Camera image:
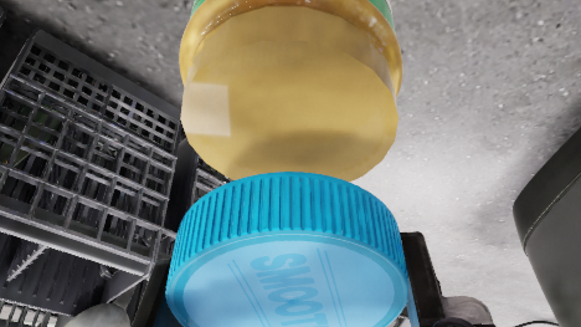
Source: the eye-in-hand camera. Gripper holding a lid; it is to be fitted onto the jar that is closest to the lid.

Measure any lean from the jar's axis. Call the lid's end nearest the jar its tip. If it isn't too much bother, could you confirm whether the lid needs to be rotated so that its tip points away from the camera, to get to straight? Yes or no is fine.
No

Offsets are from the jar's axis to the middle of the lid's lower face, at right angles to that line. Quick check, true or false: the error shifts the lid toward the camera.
False

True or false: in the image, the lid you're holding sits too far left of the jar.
False
